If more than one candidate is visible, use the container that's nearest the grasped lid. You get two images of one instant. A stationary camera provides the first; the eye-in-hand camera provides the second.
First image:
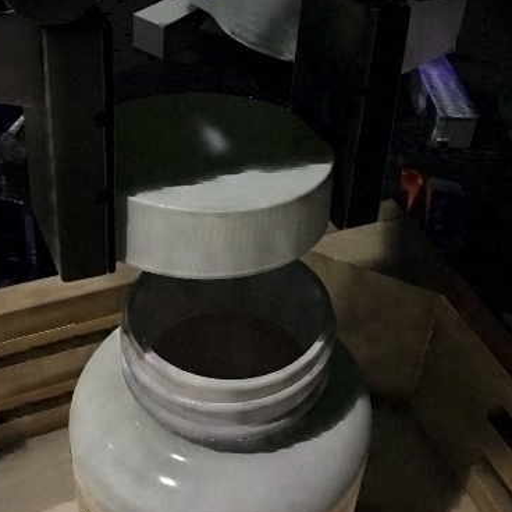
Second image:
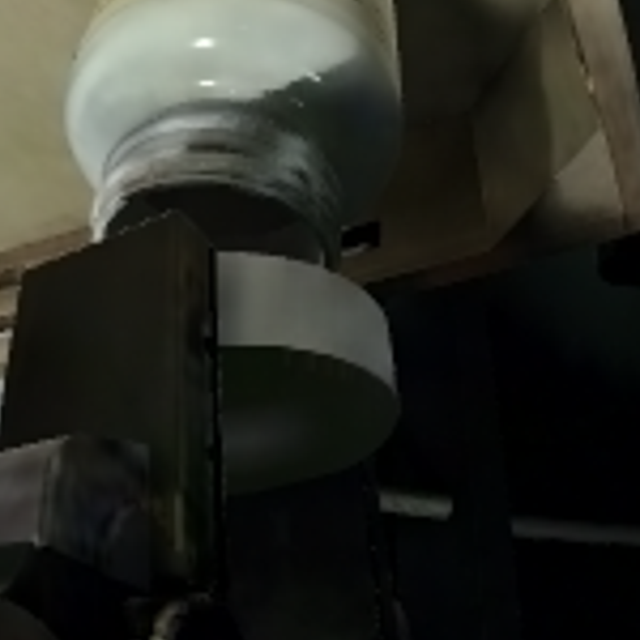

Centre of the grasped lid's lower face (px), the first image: (205, 206)
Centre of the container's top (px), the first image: (229, 304)
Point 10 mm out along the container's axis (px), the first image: (232, 260)
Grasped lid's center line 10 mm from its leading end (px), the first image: (207, 150)
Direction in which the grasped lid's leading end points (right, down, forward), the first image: [-0.11, 0.87, 0.49]
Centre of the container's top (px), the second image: (212, 262)
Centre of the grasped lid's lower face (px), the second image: (226, 352)
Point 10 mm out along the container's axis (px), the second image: (204, 321)
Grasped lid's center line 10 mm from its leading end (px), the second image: (230, 424)
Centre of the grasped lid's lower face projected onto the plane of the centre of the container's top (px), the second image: (239, 241)
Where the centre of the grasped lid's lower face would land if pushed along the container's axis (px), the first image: (202, 285)

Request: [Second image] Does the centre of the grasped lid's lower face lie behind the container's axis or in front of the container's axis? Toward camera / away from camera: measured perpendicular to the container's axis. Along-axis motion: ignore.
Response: In front

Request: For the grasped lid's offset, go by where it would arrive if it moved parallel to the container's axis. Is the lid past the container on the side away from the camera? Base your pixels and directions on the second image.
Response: No

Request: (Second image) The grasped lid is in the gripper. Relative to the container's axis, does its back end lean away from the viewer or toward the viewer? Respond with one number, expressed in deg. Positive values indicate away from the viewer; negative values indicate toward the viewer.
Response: -1

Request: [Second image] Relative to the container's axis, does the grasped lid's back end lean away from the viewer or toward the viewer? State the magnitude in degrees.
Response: Toward, 1°

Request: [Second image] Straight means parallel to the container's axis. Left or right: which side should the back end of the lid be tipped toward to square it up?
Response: Left

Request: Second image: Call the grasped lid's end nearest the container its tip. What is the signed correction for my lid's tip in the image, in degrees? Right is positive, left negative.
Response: 7°
